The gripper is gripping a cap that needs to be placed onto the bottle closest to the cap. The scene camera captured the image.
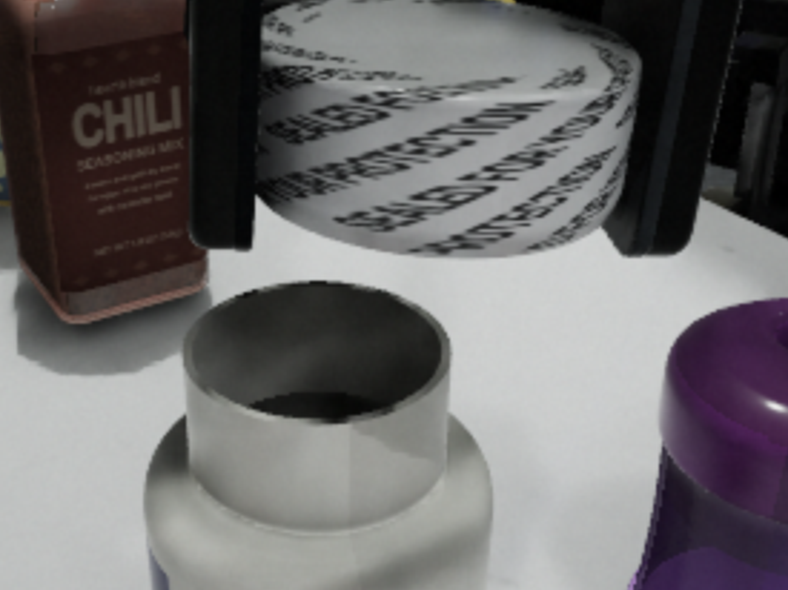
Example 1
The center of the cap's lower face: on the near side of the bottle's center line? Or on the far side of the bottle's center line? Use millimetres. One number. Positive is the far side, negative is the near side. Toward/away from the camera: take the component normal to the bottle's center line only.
-8.6
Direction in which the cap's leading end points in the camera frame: [-0.04, 0.89, 0.44]
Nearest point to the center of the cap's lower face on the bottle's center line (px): (314, 152)
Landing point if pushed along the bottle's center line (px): (419, 387)
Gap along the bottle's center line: 26.1 mm
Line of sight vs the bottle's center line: 58°
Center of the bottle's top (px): (316, 346)

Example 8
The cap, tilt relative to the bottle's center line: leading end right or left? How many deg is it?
3° left

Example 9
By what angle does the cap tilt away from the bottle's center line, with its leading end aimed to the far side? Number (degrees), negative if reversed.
-3
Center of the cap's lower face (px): (428, 185)
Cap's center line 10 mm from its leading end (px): (437, 95)
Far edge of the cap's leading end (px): (421, 126)
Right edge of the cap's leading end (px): (612, 196)
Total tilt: 5°
